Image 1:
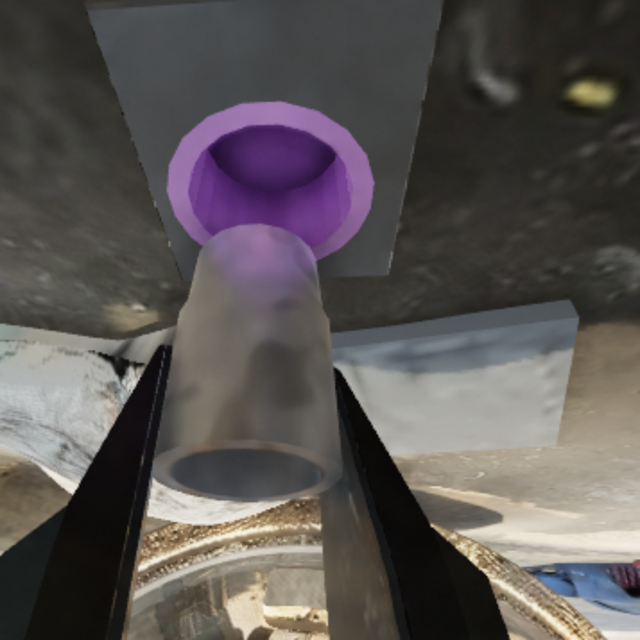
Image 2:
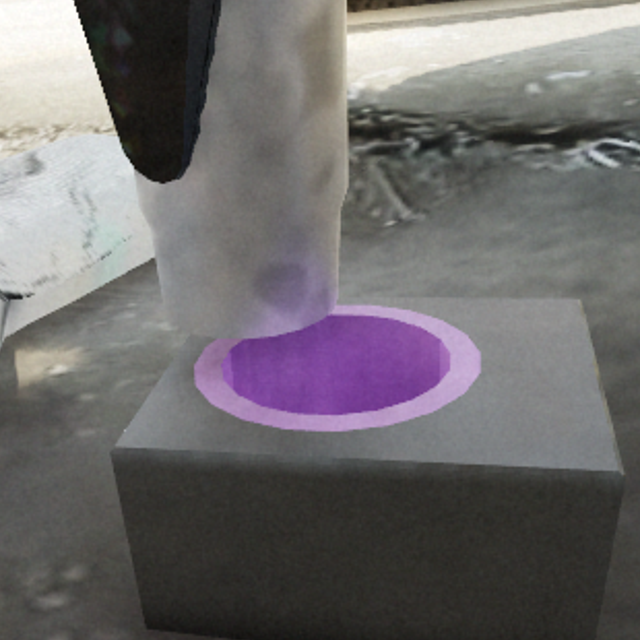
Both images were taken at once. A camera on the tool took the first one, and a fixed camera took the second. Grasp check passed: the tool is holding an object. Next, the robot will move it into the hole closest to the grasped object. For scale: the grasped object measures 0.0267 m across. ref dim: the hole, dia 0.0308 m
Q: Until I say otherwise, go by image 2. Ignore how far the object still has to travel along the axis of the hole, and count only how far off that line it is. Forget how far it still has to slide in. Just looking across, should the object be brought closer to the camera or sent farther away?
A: closer
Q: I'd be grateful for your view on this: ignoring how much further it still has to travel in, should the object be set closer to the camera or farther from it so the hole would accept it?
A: closer
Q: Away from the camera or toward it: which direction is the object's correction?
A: Toward the camera.
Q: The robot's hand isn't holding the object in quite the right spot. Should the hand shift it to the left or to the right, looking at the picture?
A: It should shift it to the right.
